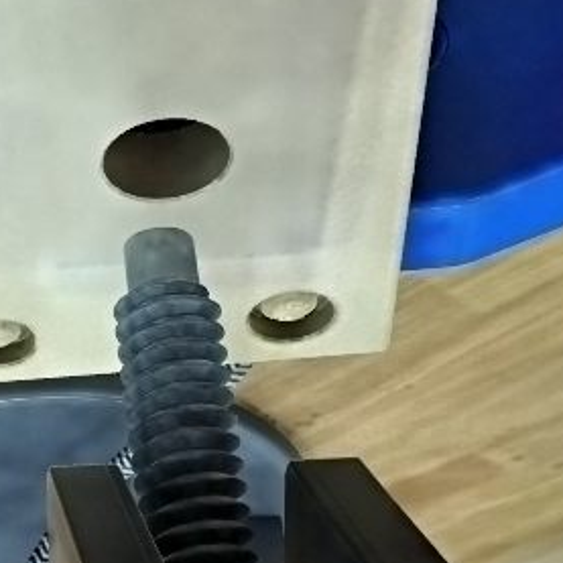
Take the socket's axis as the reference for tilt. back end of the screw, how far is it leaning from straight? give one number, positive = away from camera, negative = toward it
+10.2°
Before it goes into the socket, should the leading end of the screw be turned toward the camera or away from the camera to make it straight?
away
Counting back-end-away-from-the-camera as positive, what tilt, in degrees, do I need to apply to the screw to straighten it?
-10.2 degrees
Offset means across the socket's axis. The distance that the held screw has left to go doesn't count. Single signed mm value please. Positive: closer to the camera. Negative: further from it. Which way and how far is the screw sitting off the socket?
3.3
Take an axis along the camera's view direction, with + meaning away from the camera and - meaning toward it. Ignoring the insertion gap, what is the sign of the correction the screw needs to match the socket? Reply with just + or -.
+
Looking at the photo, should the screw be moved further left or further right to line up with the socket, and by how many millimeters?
Further right, 1.9 mm
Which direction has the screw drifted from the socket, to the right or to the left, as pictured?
It has drifted to the left.
